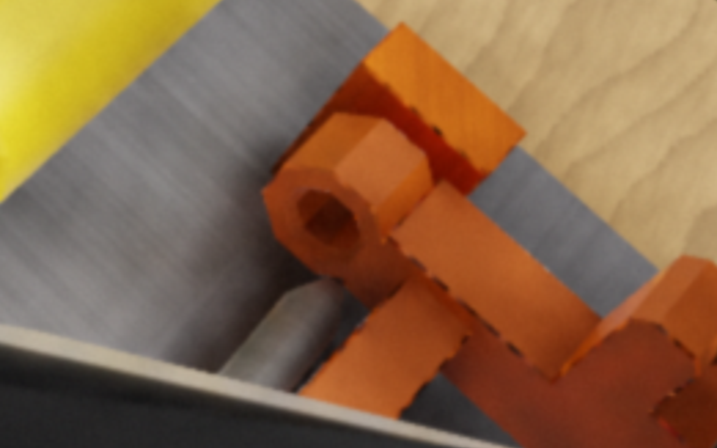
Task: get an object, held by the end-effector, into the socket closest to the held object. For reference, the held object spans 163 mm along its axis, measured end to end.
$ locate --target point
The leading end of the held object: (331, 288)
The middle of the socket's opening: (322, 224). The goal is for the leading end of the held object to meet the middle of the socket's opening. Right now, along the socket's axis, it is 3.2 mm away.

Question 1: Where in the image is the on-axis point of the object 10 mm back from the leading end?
(286, 343)
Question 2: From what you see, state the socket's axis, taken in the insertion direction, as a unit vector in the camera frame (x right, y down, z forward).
[0.65, -0.61, 0.45]
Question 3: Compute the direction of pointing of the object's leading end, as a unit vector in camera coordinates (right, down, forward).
[0.56, -0.54, 0.63]
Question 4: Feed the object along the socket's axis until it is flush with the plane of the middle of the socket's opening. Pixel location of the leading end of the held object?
(349, 269)
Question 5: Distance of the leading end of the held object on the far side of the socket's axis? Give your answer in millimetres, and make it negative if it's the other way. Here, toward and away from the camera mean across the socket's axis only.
+2.3
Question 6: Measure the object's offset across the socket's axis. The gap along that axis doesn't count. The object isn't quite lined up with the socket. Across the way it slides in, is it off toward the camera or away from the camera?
away
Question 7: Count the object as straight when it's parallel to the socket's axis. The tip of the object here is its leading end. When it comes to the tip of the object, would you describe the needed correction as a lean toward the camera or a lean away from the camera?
Toward
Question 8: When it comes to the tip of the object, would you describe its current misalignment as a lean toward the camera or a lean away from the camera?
Away
